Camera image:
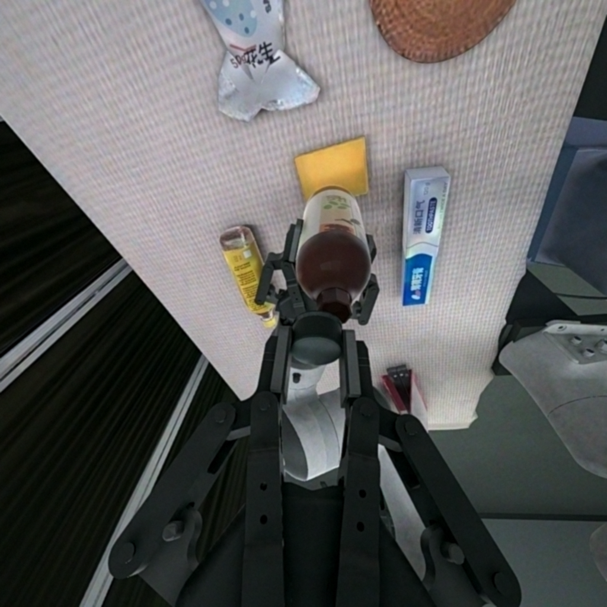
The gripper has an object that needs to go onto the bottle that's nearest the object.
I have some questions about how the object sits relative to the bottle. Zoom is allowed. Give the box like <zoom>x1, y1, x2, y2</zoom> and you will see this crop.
<zoom>260, 250, 380, 370</zoom>
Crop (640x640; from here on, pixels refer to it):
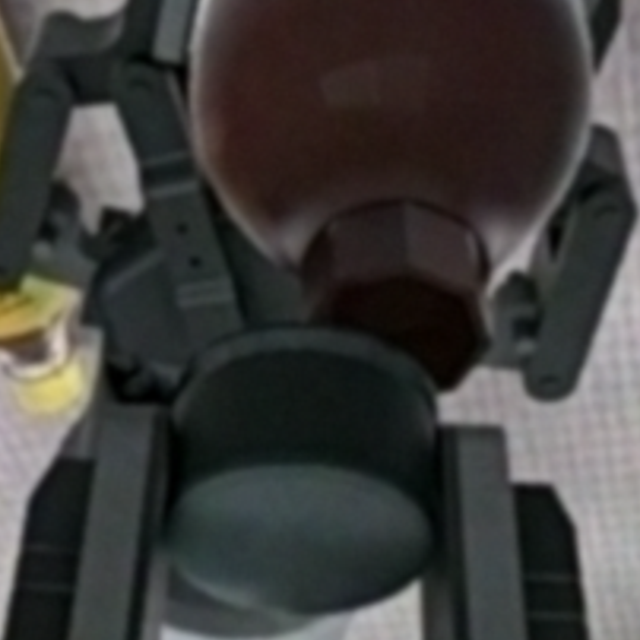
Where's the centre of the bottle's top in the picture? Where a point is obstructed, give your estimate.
(396, 338)
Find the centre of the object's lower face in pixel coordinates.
(303, 411)
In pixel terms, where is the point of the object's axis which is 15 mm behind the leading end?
(298, 525)
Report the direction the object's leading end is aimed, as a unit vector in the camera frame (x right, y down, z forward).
[0.07, -0.72, 0.69]
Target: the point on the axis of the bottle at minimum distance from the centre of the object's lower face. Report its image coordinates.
(401, 453)
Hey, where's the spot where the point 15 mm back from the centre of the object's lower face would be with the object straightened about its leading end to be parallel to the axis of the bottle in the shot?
(300, 517)
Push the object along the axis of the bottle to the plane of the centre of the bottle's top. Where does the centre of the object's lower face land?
(306, 297)
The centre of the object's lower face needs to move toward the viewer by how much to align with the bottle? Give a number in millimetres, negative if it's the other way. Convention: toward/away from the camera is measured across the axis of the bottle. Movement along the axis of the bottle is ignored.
-7
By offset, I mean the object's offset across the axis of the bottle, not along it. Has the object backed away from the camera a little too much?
No
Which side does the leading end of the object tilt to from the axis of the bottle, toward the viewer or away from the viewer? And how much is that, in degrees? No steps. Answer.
Toward, 5.2°
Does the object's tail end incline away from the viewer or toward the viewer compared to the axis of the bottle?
Away
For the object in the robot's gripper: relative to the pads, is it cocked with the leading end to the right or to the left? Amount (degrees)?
Right, 0.6°
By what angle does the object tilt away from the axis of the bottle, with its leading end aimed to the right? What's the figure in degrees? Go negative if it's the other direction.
0.8
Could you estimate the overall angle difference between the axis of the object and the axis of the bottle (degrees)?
5.3°
